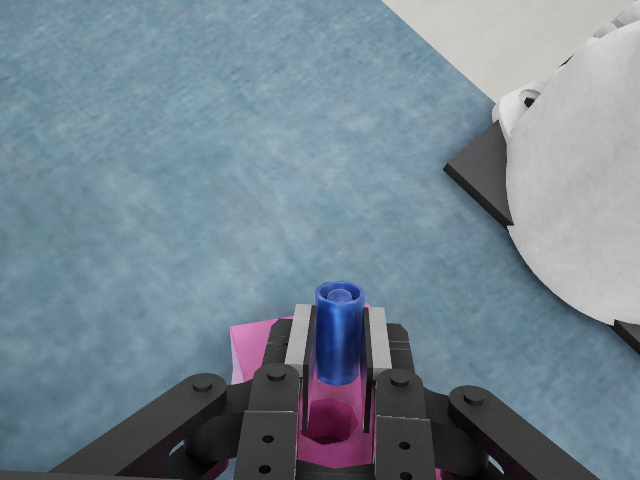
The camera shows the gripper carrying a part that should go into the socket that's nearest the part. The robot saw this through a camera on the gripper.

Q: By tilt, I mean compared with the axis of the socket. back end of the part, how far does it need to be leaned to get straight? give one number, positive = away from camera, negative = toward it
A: -7.7°

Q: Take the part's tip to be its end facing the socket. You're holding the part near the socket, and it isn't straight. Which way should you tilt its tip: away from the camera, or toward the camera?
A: away

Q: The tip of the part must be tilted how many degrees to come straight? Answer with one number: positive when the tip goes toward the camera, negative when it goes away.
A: -7.7°

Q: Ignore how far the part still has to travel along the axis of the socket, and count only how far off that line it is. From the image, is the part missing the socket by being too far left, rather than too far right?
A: No

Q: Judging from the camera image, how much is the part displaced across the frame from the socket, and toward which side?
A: 2.8 mm toward the right

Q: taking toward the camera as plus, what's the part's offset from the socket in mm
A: -10.5 mm

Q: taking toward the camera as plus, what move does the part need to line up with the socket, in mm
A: +10.5 mm
